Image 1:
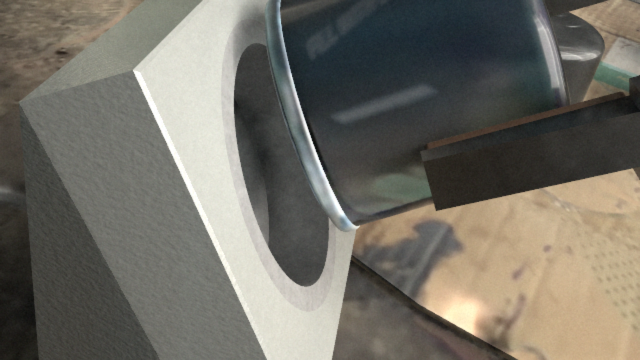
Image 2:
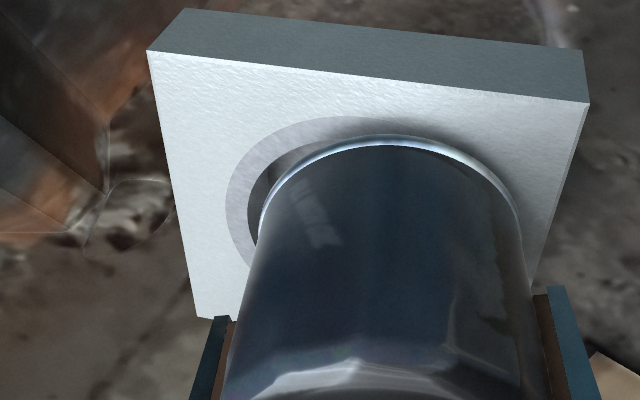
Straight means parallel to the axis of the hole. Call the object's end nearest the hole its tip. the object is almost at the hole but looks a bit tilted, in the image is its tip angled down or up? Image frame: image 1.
its tip is angled down.

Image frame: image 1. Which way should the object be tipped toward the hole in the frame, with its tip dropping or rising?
rising

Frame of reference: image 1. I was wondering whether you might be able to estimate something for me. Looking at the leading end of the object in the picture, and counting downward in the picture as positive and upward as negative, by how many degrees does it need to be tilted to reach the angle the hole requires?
-4°

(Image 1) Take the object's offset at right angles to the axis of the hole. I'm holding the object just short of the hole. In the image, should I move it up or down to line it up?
down

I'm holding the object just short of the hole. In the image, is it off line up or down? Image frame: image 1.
up

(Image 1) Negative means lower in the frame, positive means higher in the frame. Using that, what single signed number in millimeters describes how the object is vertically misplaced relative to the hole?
+11 mm

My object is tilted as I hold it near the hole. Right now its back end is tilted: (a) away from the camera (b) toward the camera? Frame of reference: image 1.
a

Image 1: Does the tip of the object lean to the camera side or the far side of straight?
It leans to the camera side, by 6°.

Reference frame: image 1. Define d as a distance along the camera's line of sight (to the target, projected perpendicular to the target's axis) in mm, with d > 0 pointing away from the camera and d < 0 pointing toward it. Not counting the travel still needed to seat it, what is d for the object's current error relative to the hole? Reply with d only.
3

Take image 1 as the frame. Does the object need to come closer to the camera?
Yes.
